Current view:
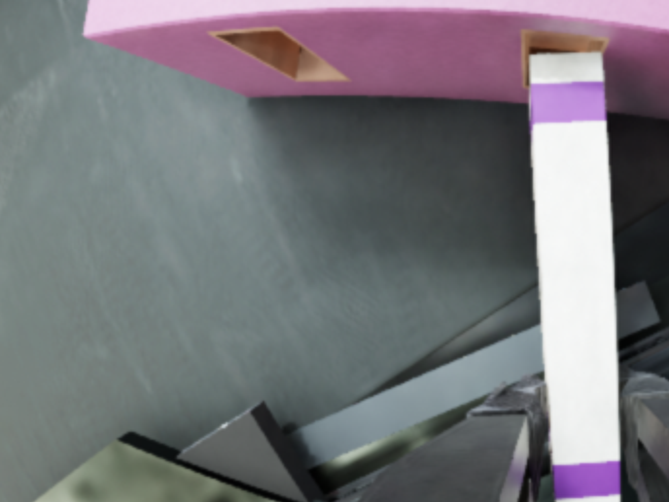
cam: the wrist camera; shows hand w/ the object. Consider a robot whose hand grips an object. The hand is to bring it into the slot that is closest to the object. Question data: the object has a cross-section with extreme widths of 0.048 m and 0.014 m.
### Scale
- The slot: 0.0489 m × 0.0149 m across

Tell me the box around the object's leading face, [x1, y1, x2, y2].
[528, 51, 602, 100]
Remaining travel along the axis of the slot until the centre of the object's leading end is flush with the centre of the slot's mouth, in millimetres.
2.3 mm
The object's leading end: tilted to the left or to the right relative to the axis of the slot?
left
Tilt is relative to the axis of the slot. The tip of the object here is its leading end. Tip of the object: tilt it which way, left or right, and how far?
8° to the right
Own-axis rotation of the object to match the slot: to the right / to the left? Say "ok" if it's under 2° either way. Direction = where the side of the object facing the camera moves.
ok
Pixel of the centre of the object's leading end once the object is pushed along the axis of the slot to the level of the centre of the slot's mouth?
x=560, y=70
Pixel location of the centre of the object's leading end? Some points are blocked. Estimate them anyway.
x=559, y=79
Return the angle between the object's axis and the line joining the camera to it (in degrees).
77
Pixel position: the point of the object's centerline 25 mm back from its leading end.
x=565, y=185
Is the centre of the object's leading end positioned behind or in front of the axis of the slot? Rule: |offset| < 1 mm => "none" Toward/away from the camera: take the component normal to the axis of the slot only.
behind
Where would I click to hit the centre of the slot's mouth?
x=558, y=67
